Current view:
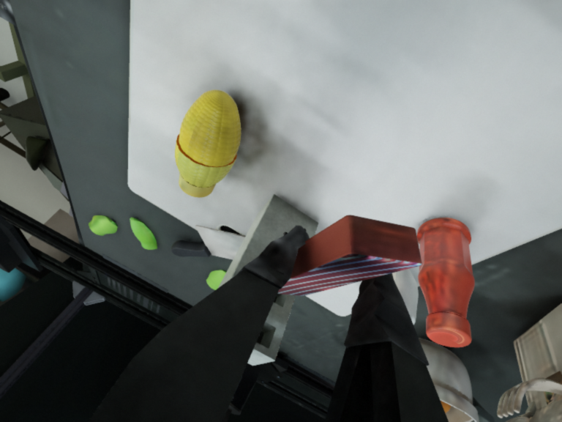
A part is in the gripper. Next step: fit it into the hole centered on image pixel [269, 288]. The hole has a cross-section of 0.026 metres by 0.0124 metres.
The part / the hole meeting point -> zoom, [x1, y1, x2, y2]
[190, 130, 470, 410]
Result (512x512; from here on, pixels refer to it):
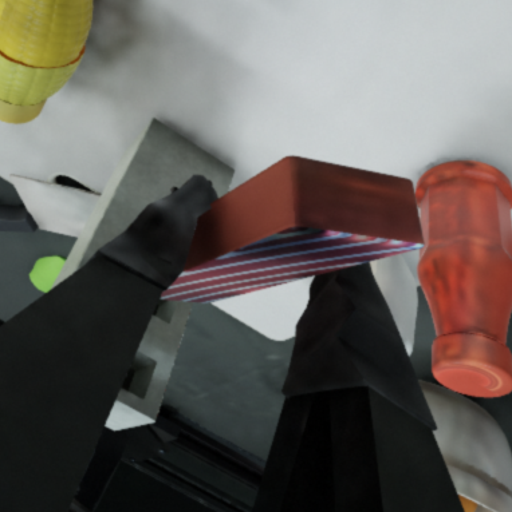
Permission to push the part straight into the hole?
No. Swing the part's rear end 5° right and 9° up in the image, pivoting on its leading end. Twist it 24° clockwise, as seen from its rear end. Shift the part 9.1 mm right and 8.8 mm up in the image. Then guide it straight in.
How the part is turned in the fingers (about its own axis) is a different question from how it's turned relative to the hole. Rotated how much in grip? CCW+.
+24°
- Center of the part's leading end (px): (168, 279)
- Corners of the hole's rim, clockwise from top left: (119, 256), (180, 292), (169, 324), (105, 287)
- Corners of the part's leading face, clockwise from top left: (127, 254), (208, 263), (209, 303), (124, 297)
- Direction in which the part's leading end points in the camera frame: [-0.38, 0.38, 0.85]
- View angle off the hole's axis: 30°
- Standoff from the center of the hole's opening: 36.0 mm
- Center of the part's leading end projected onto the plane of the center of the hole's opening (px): (118, 312)
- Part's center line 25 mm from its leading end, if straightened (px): (216, 248)
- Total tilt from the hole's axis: 10°
